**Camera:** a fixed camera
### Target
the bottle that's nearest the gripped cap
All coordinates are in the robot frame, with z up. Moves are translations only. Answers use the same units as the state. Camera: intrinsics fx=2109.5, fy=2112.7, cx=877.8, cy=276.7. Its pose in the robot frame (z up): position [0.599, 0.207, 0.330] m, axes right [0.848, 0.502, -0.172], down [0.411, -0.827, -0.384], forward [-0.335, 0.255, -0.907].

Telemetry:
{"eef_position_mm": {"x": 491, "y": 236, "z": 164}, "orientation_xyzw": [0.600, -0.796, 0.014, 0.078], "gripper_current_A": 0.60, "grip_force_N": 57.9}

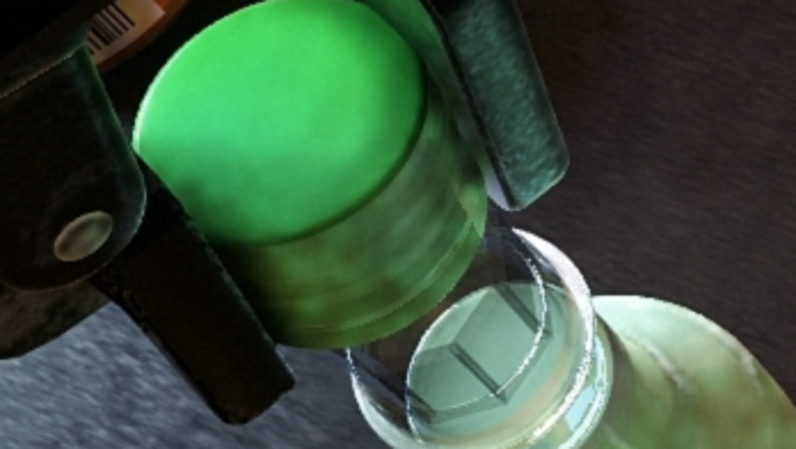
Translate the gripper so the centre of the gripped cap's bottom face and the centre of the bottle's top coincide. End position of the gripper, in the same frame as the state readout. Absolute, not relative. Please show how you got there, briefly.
Now at {"x": 491, "y": 236, "z": 164}
Move by {"x": 2, "y": 0, "z": -9}
x: 491 + 2 = 493
y: 236 + 0 = 236
z: 164 - 9 = 155
Final answer: {"x": 493, "y": 236, "z": 155}

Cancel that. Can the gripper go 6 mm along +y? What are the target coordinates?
{"x": 491, "y": 242, "z": 164}
